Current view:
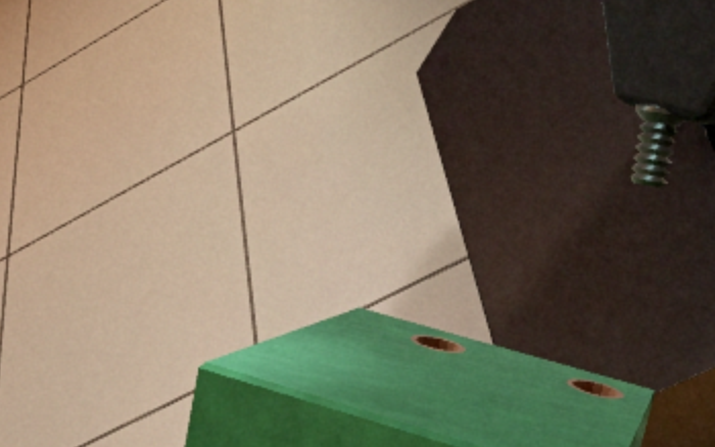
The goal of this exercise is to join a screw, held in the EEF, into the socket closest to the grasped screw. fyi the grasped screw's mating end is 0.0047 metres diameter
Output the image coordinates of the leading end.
(647, 185)

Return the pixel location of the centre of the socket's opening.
(595, 388)

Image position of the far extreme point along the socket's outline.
(596, 383)

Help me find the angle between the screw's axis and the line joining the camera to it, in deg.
90 degrees

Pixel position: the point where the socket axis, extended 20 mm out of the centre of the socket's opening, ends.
(631, 247)

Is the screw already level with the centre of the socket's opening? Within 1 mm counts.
no

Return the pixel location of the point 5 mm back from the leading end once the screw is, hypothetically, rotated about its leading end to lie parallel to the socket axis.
(657, 146)

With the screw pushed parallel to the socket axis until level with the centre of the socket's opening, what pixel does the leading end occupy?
(593, 395)

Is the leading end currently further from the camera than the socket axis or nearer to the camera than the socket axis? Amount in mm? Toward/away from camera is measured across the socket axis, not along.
nearer, 4 mm

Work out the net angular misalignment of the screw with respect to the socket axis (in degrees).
4 degrees
